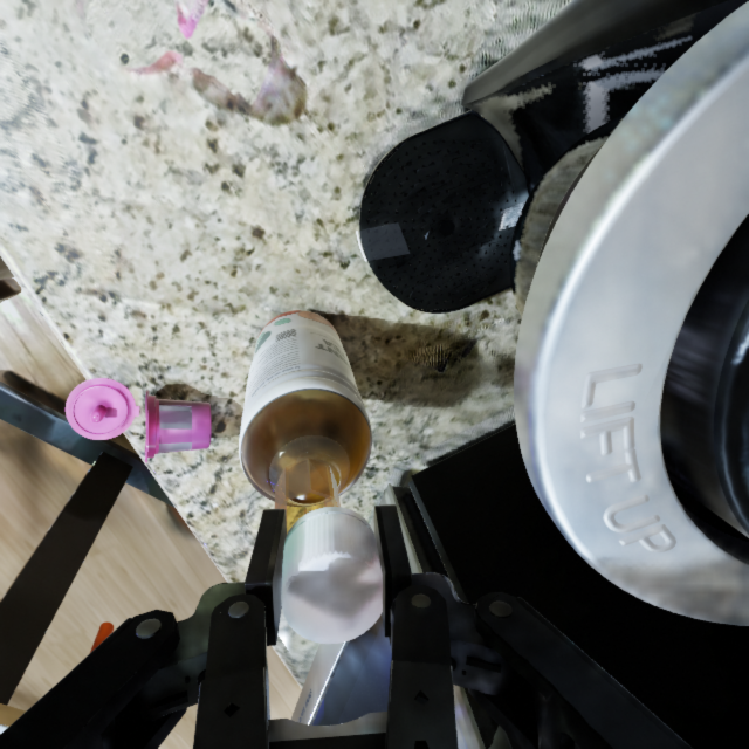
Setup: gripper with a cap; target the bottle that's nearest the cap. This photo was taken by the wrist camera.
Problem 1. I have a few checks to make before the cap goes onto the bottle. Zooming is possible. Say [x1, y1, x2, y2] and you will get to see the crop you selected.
[150, 430, 410, 690]
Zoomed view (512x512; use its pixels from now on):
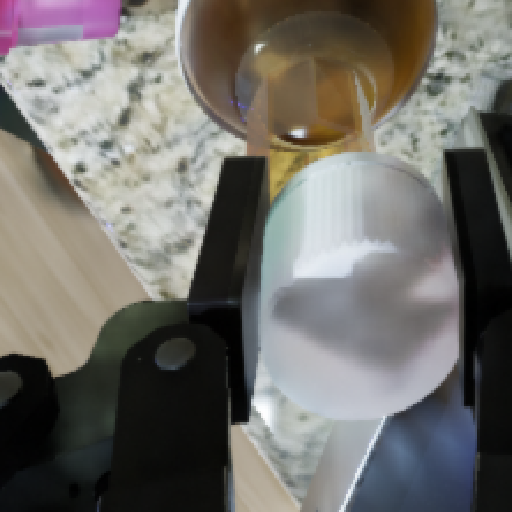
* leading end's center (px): (355, 232)
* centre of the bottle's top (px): (313, 173)
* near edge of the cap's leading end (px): (347, 151)
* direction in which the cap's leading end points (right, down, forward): [-0.16, -0.26, 0.95]
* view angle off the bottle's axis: 38 deg
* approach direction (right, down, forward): [-0.17, -0.36, 0.91]
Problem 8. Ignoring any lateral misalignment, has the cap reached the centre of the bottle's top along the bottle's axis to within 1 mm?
no
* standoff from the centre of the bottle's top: 0.026 m
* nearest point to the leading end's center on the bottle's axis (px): (320, 272)
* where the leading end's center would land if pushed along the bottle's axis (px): (343, 137)
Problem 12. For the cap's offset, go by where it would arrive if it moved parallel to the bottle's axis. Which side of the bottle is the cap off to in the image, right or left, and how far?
Right, 6 mm
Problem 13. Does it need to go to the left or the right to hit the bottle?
left
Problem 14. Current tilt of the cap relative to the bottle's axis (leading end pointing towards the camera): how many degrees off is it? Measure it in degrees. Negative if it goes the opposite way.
-7
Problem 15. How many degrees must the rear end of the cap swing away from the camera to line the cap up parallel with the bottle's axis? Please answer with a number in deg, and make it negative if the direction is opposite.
7
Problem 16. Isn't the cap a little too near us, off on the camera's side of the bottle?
Yes
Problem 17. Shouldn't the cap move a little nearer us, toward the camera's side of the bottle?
No
